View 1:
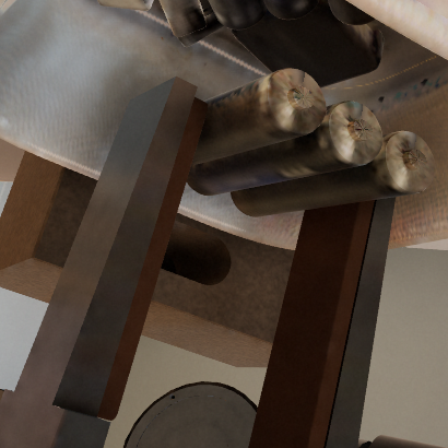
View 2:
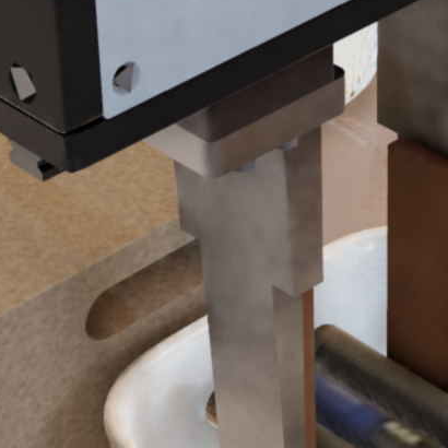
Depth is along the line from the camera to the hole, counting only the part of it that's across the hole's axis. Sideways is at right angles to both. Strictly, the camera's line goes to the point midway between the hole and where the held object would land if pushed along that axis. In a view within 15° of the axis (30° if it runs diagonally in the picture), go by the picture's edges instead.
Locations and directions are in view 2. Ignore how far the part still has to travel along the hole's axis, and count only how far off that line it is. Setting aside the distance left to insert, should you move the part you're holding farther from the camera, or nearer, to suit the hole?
Nearer
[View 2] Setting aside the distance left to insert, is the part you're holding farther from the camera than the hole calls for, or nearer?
Farther
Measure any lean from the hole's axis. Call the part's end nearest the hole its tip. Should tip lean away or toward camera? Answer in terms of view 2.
toward
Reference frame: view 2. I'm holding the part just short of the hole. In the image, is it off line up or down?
down
